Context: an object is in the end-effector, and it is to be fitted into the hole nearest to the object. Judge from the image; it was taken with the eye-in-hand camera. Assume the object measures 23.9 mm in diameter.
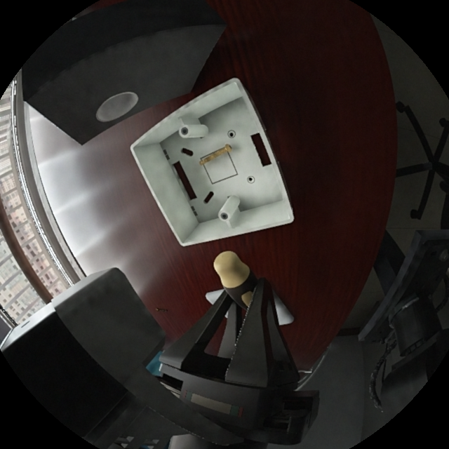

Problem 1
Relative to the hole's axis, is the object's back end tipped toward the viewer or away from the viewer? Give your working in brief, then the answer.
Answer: If it were straight, the object would be seen about 118° from end-on
It's seen about 121° from end-on
Its back end leans 121 - 118 = 3° away from the viewer, so its leading end points toward the viewer
So: Away
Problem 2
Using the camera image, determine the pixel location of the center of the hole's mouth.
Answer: [117, 107]
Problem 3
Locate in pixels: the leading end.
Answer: [221, 256]
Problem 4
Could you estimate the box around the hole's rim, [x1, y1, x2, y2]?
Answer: [97, 93, 136, 120]
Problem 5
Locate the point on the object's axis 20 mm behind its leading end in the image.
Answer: [235, 276]
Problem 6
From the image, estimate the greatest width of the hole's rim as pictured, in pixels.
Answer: 43
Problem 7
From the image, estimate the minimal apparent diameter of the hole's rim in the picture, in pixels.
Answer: 20
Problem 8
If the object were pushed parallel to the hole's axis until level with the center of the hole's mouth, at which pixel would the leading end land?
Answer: [135, 96]
